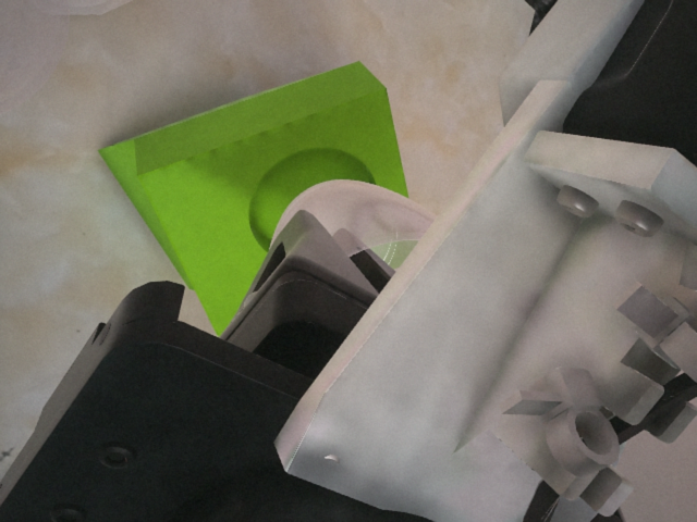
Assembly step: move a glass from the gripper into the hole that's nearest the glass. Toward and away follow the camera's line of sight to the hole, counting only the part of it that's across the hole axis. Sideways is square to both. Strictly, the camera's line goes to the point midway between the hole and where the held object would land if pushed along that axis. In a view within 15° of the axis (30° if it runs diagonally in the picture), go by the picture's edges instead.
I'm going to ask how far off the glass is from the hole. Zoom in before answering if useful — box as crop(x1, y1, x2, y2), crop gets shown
crop(160, 50, 410, 300)
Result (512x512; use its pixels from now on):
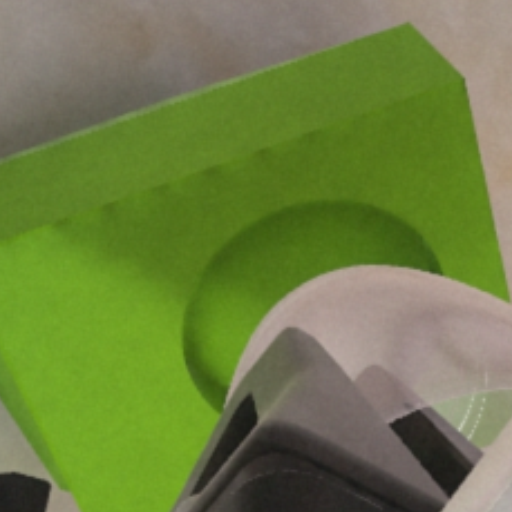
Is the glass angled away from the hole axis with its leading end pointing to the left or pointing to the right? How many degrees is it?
0.0°
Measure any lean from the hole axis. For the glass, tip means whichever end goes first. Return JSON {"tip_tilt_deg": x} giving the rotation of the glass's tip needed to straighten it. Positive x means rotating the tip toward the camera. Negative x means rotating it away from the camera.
{"tip_tilt_deg": 8.6}
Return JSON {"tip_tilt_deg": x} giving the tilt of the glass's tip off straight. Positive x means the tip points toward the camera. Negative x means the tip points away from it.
{"tip_tilt_deg": -8.6}
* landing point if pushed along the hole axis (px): x=320, y=306
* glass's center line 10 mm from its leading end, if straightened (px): x=377, y=410
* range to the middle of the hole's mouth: 28.7 cm
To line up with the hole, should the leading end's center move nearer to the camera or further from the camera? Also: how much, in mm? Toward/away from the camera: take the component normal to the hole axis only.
4.0 mm further
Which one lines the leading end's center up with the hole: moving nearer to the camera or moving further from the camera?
further
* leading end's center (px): x=362, y=382
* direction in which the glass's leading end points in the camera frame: [-0.23, -0.43, 0.87]
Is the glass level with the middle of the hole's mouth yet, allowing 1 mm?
no
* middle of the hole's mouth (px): x=318, y=325
